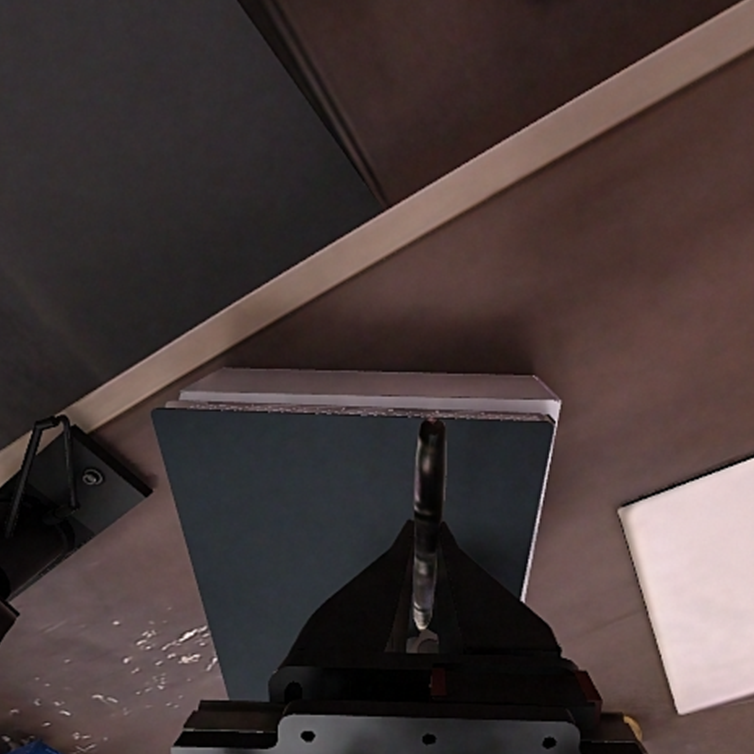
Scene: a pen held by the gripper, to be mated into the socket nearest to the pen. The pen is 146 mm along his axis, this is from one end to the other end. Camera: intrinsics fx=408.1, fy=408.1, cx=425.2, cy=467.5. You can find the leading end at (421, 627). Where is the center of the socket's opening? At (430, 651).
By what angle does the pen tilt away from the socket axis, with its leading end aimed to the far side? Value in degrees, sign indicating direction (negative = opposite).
5

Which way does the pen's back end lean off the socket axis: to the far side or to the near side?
Near side

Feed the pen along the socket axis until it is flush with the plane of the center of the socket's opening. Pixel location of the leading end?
(420, 653)

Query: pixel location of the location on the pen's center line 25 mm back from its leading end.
(423, 607)

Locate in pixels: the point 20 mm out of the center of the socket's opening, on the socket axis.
(431, 635)

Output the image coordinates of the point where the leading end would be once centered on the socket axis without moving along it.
(432, 625)

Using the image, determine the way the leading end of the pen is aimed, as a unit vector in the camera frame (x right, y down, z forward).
[-0.03, 0.69, 0.73]

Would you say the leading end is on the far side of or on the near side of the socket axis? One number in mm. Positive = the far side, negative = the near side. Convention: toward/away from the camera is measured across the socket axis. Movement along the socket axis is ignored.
-1.8

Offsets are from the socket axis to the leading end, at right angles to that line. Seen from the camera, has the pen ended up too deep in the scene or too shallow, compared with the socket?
Too shallow

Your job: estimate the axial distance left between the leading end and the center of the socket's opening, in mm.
32.2
